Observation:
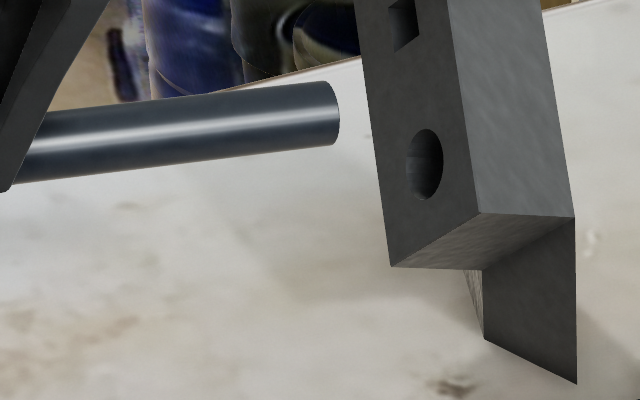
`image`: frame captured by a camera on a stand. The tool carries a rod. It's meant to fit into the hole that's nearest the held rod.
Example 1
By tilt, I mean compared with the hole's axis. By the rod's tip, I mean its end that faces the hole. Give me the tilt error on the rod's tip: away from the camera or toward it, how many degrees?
Toward the camera, 7°
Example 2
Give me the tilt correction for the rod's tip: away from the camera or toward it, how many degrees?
Away from the camera, 7°
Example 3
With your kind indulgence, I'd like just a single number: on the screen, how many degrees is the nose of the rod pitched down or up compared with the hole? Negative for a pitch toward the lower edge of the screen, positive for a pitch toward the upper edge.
+10°
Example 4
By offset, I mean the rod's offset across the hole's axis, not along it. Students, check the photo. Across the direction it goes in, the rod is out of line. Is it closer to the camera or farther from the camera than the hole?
Farther
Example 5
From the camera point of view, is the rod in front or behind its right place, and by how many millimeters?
Behind, 1.3 mm
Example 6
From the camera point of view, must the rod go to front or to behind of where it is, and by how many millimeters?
To front, 1.3 mm
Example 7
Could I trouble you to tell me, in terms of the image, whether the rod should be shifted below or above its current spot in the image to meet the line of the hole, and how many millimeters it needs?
Below, 12.0 mm
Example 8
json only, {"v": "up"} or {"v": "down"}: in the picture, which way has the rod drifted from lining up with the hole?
{"v": "up"}
